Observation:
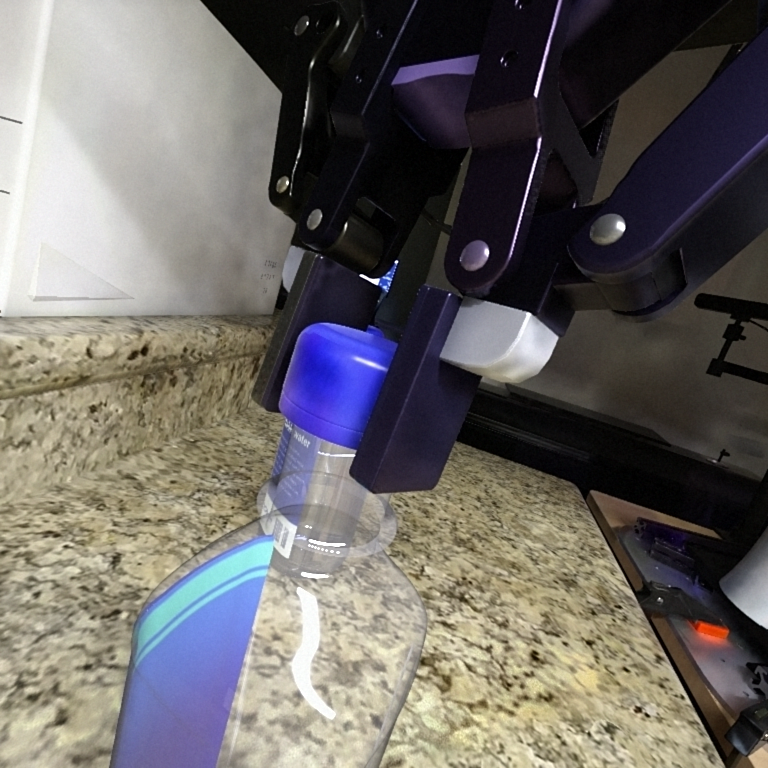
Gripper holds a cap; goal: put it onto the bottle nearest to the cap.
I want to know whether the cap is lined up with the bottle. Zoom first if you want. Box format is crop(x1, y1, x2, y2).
crop(160, 280, 470, 590)
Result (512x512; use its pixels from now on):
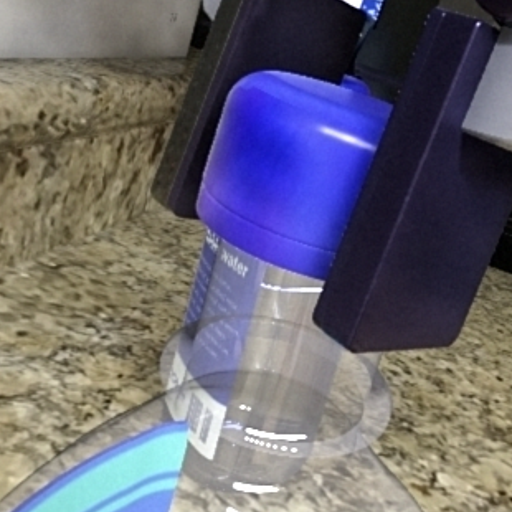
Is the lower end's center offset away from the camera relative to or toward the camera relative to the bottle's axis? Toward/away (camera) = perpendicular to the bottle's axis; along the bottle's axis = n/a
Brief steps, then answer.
Lower end at (308,236), bottle at (283,361)
Gap along the axis ≈ 18.3 mm
Pushed straight on, it lands at (274,355)
Its miss has a component of 3.9 px away from the camera
Scale that way ≈ 3.56 px/mm
Offset = 3.9 / 3.56 = 1.1 mm
Answer: Away
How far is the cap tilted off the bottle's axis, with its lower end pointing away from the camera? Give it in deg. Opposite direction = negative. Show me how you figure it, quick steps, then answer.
If it were straight, the cap would be seen about 71° from end-on
It's seen about 72° from end-on
Its top leans 72 - 71 = 1° away from the camera, so its lower end points toward the camera
Answer: -1
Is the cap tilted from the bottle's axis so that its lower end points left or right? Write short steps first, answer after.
Lower end at (308,236)
10 mm back along its center line: (330,167)
If it were straight, that would be at (327,166)
The difference has a component of 2.6 px right
At about 7.58 px/mm, that's 2.6 / 7.58 = 0.3 mm
Its top leans asin(0.3 / 10) = 2° that way, so its lower end points left
Answer: Left
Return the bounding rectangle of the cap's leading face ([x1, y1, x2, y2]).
[194, 192, 415, 289]
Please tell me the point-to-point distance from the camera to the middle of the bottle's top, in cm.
10.3 cm
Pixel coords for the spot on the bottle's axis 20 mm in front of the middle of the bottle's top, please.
(321,230)
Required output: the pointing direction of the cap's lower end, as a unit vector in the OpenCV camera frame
[-0.31, 0.93, 0.20]
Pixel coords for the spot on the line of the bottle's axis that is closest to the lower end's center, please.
(318,241)
